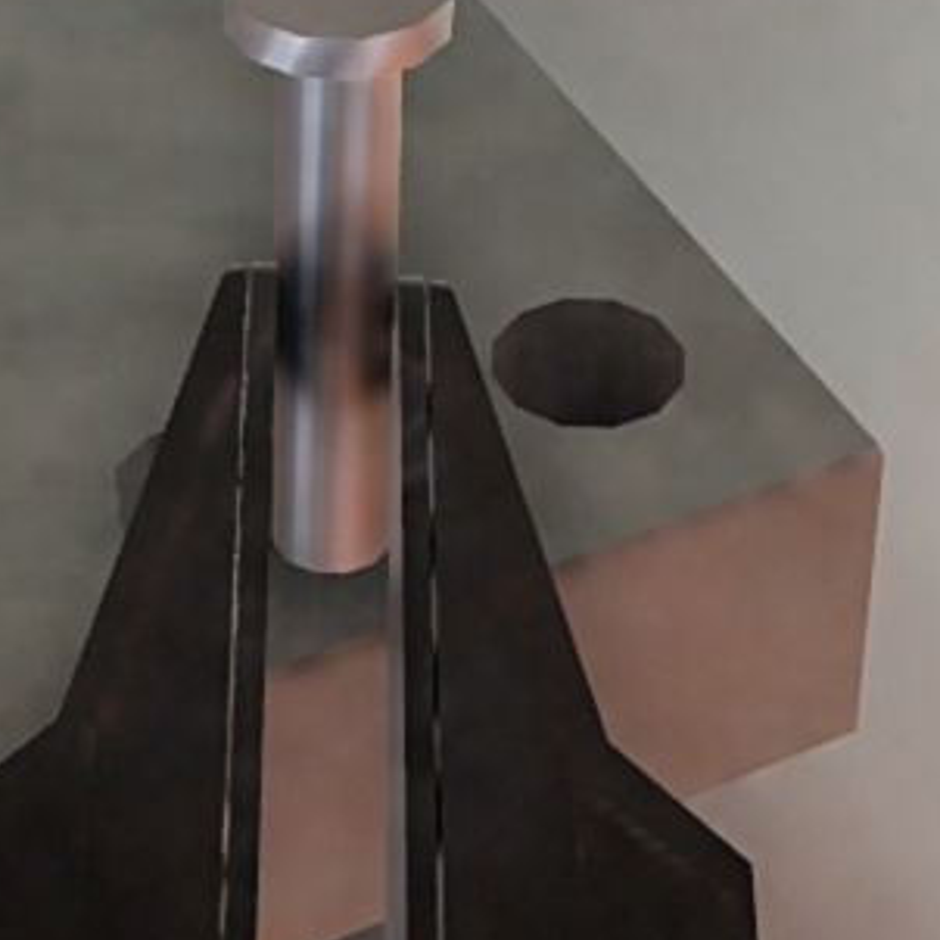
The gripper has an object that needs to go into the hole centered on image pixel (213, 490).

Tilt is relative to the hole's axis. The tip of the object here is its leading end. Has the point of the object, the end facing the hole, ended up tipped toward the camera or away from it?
Toward the camera

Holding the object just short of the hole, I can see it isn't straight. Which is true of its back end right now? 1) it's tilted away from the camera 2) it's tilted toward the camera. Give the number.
1

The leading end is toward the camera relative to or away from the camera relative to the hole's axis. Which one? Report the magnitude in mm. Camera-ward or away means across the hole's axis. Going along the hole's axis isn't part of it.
Toward, 5.7 mm

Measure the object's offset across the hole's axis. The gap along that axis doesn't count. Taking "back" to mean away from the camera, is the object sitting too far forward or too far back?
too far forward

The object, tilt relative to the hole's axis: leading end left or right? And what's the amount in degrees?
Left, 1°

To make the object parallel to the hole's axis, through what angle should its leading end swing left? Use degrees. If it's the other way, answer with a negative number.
-1
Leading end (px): (332, 534)
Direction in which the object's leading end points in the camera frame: [-0.03, 0.88, 0.47]
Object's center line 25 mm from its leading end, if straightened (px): (331, 100)
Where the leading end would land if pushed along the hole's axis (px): (332, 572)
